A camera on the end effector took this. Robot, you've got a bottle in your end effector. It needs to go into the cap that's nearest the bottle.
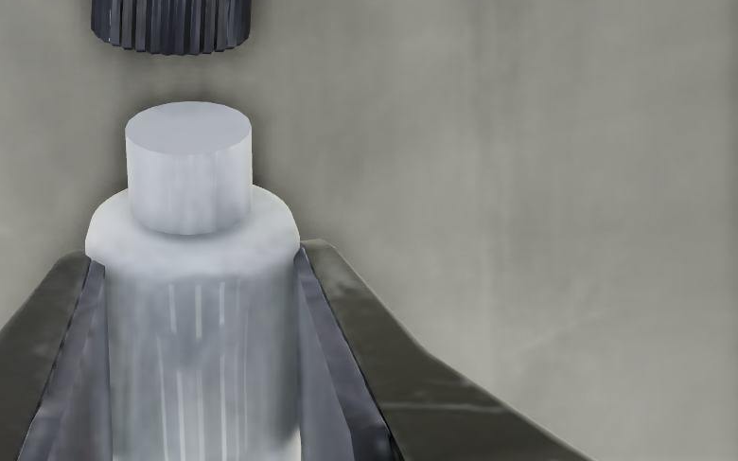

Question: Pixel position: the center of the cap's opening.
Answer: [170, 33]
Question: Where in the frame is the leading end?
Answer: [188, 127]
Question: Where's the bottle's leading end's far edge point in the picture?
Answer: [188, 101]
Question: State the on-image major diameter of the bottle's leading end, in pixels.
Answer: 126 px
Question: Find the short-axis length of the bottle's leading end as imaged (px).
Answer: 54 px
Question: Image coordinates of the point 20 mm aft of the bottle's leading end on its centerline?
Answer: [194, 309]
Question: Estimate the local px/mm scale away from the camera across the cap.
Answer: 3.0
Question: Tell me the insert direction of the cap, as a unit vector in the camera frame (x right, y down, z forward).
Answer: [0.04, -0.95, -0.32]
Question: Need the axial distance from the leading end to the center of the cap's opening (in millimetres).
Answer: 6.1 mm
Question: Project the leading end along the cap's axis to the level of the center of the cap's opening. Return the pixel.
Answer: [191, 65]
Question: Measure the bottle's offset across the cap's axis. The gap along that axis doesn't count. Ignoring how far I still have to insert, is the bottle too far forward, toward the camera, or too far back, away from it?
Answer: It's too far forward.
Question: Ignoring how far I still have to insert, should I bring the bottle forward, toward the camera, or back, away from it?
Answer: I should bring it back.
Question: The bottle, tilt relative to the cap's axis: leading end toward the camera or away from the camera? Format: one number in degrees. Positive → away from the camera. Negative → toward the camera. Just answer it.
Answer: -5
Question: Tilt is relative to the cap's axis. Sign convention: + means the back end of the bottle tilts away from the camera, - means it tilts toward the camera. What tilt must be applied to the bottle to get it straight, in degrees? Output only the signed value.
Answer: -5
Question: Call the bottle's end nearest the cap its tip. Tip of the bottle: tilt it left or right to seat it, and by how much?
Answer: Right by 4°
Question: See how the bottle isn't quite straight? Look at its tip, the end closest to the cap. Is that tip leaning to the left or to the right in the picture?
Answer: Left
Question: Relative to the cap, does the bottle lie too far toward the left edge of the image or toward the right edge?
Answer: It lies too far toward the right edge.
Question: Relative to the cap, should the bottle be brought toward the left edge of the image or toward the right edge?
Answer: It should be brought toward the left edge.
